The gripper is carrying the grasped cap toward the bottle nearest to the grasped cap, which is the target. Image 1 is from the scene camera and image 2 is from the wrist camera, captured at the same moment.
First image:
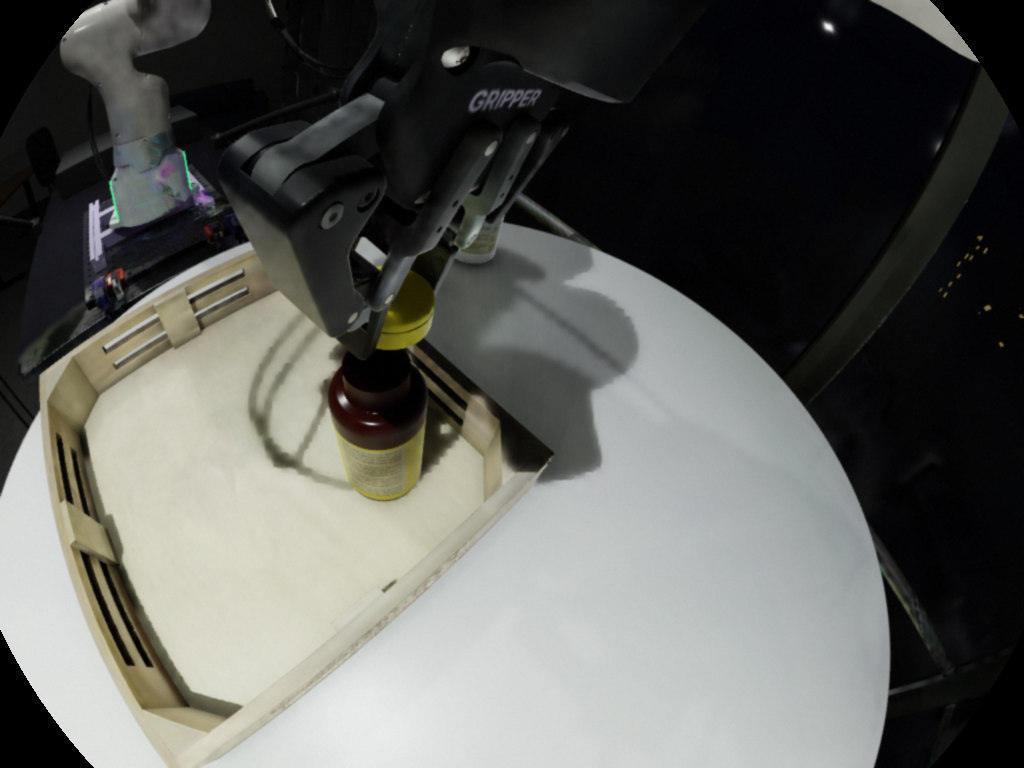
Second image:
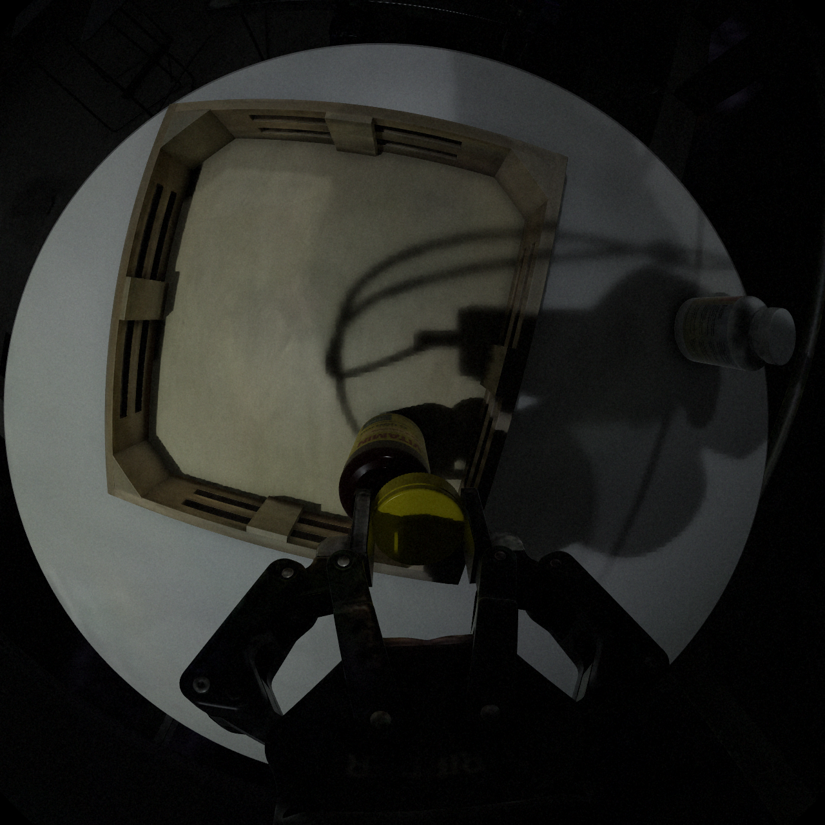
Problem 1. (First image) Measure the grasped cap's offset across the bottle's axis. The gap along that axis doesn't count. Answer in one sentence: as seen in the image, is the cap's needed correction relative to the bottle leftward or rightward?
Its needed correction is leftward.
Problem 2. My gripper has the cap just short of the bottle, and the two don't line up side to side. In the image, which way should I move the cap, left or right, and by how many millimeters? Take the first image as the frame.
Left, 6 mm
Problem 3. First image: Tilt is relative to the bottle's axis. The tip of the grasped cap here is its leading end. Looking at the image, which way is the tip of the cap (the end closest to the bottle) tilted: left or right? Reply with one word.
left
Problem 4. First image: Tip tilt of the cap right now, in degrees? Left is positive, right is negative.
+3.6°
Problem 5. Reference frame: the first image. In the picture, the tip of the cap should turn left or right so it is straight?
right
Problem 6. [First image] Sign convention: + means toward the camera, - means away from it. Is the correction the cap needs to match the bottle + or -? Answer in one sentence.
The correction is +.
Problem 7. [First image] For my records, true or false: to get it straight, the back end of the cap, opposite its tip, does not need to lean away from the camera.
False
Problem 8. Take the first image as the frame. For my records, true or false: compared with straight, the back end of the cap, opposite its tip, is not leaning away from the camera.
True
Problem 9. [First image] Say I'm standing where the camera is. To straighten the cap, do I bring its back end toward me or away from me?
Away
